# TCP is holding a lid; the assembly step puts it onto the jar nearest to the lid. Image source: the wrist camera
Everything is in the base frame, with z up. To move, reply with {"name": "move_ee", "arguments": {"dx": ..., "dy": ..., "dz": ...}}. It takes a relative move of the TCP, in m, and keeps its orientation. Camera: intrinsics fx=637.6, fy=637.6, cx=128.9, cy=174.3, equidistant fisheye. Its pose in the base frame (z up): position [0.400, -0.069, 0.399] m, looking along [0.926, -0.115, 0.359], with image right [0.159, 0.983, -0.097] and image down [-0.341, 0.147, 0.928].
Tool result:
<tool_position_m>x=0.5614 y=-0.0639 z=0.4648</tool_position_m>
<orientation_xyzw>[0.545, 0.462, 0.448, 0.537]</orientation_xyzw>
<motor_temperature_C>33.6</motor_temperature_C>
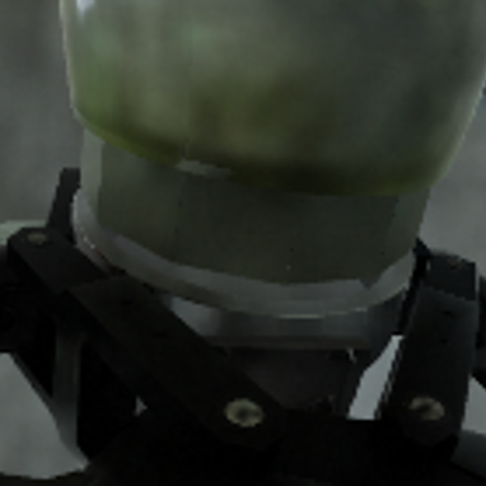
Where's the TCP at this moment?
x=0.5614 y=-0.0639 z=0.4648

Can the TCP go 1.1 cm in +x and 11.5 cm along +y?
{"name": "move_ee", "arguments": {"dx": 0.0110, "dy": 0.1150, "dz": 0.0000}}
